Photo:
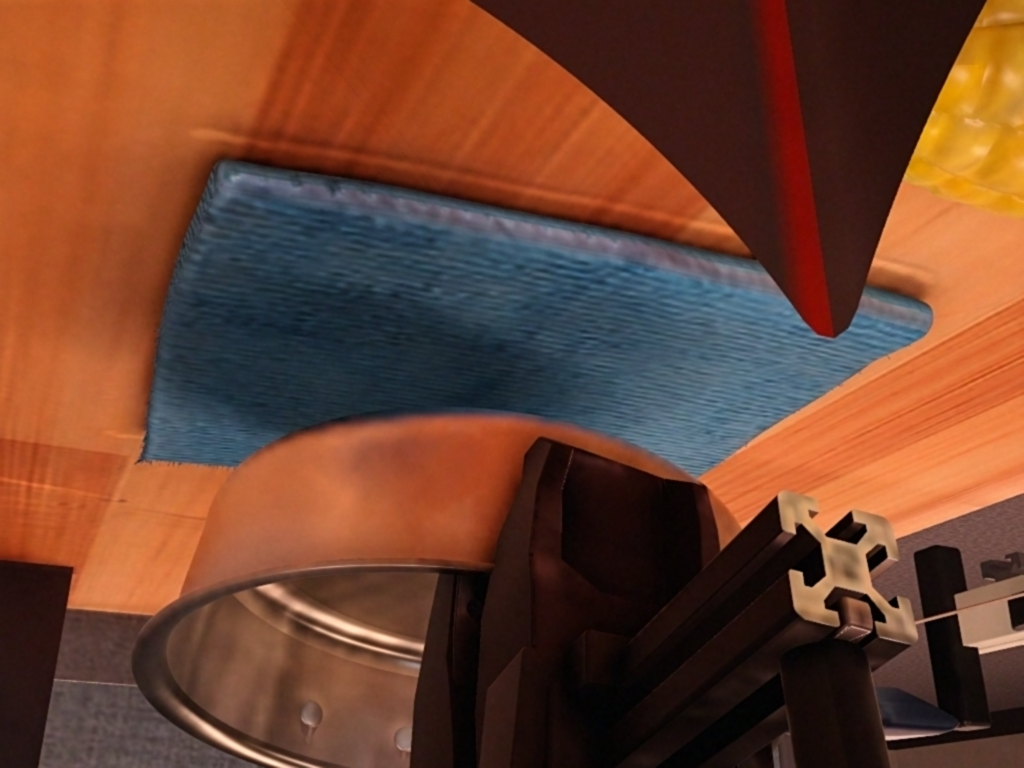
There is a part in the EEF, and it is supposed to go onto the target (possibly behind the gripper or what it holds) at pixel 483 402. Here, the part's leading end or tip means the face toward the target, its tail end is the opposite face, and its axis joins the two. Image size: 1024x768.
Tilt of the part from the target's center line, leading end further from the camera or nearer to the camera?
Further
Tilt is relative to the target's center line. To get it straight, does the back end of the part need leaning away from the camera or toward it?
Away from the camera
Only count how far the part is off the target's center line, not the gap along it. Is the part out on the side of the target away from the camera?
Yes
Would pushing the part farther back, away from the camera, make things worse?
Yes
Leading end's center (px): (481, 550)
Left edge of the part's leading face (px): (228, 529)
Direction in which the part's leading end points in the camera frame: [0.07, -0.79, 0.60]
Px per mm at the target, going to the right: 5.6
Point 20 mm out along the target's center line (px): (481, 509)
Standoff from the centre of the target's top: 26.9 mm
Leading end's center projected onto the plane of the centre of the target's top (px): (482, 405)
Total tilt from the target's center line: 13.1°
